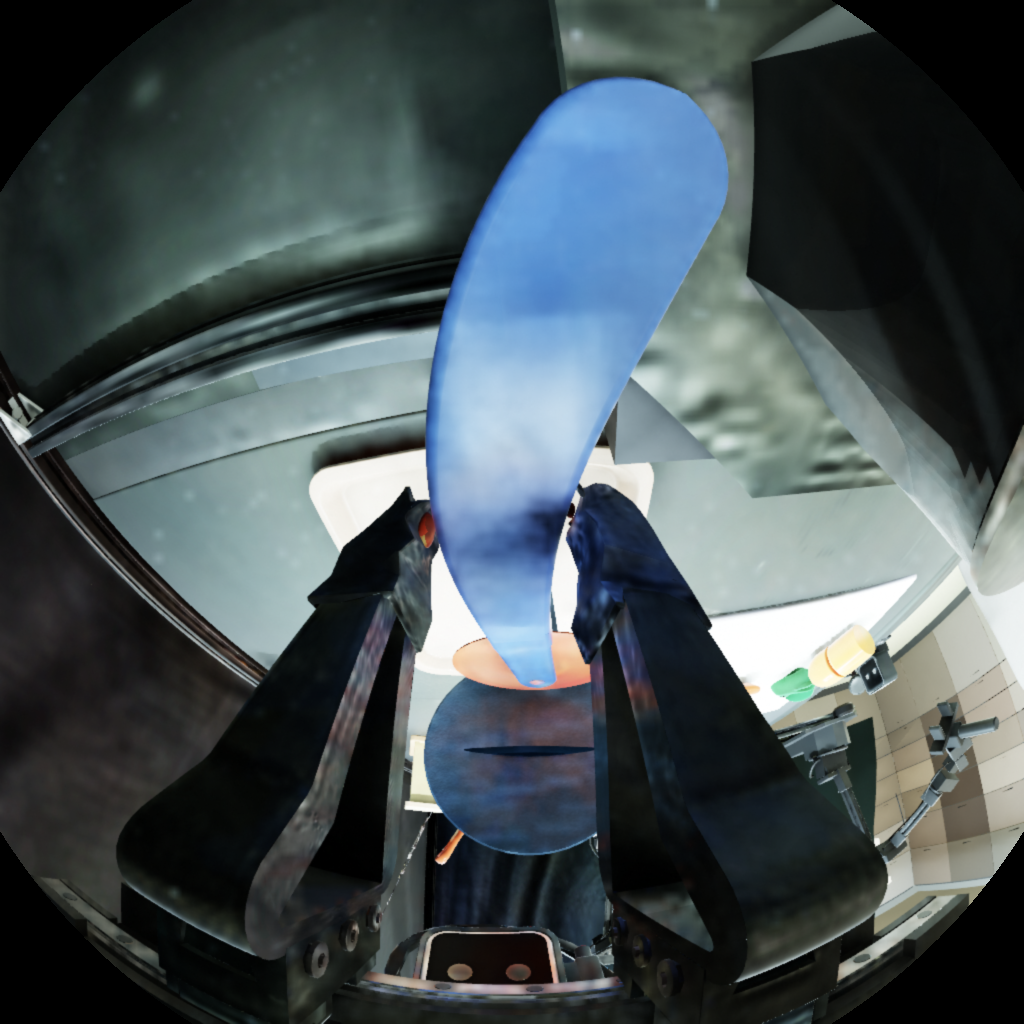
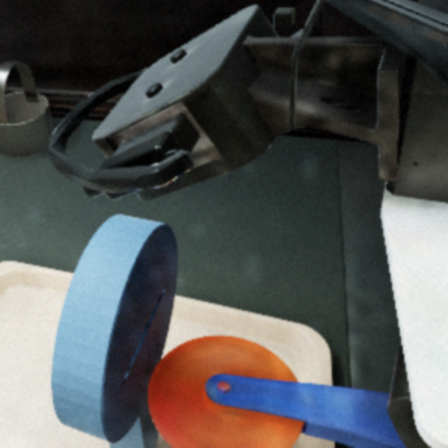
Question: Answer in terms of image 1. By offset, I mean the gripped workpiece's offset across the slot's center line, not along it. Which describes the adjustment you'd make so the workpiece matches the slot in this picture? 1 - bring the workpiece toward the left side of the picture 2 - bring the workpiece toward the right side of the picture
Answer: 1
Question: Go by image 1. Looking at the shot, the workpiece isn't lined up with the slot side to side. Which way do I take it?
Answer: Left
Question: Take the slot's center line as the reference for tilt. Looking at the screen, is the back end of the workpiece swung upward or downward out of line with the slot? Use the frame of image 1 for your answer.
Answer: downward
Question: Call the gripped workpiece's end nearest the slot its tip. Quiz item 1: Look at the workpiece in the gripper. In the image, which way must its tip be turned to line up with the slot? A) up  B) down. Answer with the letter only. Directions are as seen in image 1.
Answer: B
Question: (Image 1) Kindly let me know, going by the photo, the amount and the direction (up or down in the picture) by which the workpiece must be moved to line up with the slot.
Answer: Down, 26.5 mm
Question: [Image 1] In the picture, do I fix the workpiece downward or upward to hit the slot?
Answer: Fix it downward in the picture.
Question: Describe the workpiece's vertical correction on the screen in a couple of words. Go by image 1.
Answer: Move it down
